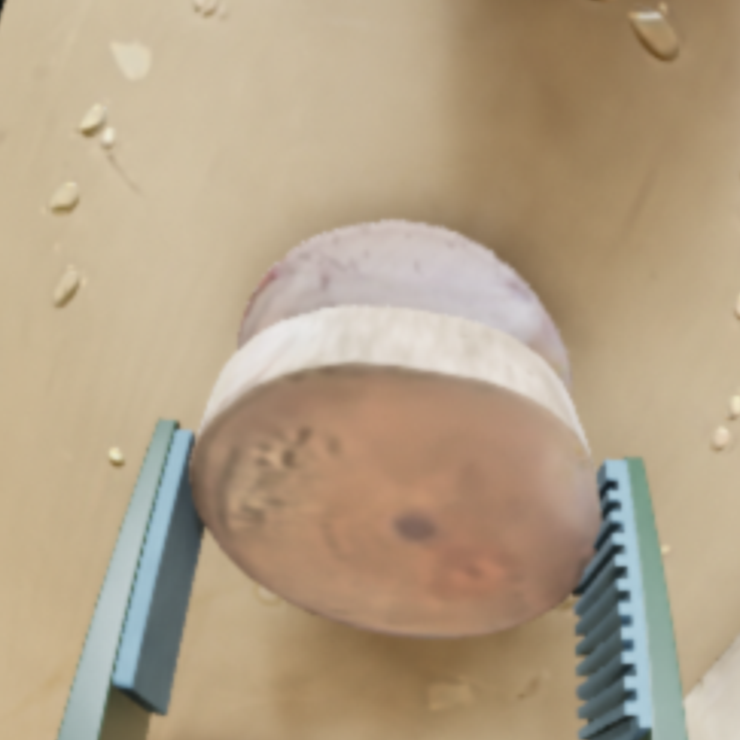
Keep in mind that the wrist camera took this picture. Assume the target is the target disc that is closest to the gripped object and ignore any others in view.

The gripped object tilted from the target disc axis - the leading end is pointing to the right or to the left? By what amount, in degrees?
7° left
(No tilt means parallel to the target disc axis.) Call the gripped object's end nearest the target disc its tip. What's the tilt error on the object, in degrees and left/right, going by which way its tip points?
7° left
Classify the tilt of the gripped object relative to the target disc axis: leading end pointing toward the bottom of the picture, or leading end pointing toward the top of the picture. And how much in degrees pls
18° up
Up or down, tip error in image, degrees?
Up 18°
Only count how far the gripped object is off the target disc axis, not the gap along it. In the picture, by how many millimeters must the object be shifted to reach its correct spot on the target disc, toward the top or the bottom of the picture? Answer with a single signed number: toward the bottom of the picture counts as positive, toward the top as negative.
-10.6 mm
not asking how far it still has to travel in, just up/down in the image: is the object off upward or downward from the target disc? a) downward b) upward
a
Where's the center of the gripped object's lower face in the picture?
(396, 461)
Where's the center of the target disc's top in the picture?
(395, 391)
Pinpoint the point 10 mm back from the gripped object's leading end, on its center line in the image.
(393, 496)
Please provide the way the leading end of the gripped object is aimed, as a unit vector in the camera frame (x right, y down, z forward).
[0.09, -0.49, 0.87]
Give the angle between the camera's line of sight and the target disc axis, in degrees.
19
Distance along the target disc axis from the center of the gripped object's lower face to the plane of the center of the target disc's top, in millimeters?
11.8 mm
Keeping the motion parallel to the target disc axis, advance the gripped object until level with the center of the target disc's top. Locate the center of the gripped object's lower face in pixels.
(407, 441)
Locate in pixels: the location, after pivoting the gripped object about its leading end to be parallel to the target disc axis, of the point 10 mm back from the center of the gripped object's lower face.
(385, 481)
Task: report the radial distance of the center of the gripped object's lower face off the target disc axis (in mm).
10.9
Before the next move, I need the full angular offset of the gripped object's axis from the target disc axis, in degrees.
19
